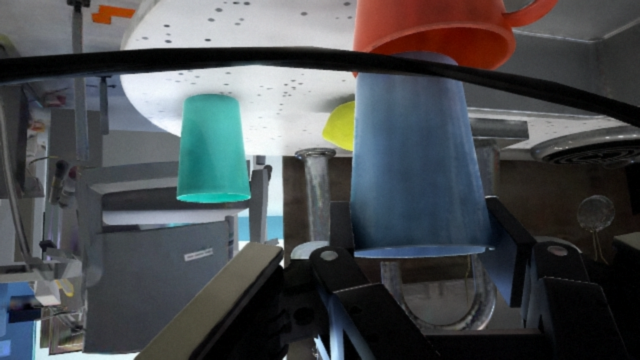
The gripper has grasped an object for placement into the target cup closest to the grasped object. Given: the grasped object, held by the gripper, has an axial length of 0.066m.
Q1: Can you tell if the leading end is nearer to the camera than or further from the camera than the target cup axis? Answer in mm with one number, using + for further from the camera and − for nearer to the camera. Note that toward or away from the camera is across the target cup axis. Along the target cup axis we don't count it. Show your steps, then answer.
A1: Leading end at [406, 75], target cup at [430, 63]
Gap along the axis ≈ 2.9 mm
Pushed straight in, it lands at [406, 67]
Its miss has a component of 0.3 px further from the camera
Scale that way ≈ 1.03 px/mm
Offset = 0.3 / 1.03 = 0.3 mm
Final answer: 0.3
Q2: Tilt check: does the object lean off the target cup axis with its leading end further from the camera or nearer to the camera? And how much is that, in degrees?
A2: Further, 4°
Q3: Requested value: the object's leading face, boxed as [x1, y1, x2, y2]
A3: [355, 49, 459, 95]
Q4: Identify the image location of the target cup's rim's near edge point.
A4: [429, 30]
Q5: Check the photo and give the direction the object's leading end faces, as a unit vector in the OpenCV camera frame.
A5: [-0.02, -0.97, 0.23]
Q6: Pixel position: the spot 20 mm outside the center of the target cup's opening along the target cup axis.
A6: [435, 115]
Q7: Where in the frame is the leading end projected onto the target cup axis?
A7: [431, 71]
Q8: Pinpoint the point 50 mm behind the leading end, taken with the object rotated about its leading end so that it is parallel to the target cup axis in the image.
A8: [419, 208]
